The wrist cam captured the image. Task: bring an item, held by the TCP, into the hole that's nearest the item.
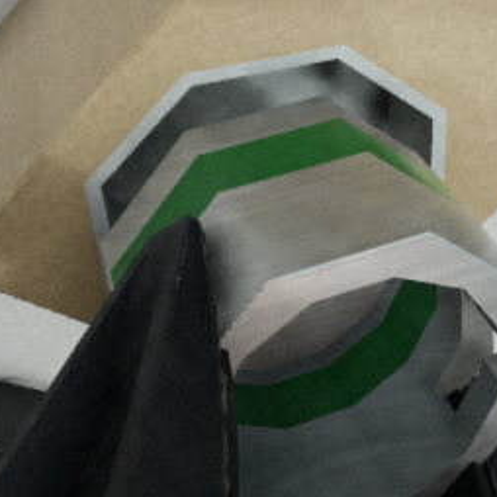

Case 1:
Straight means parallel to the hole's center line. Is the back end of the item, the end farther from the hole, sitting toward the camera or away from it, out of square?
Toward the camera
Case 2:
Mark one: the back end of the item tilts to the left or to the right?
right
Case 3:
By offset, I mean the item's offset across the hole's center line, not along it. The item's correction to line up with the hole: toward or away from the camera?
Toward
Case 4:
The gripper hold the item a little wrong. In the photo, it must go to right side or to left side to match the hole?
Right side
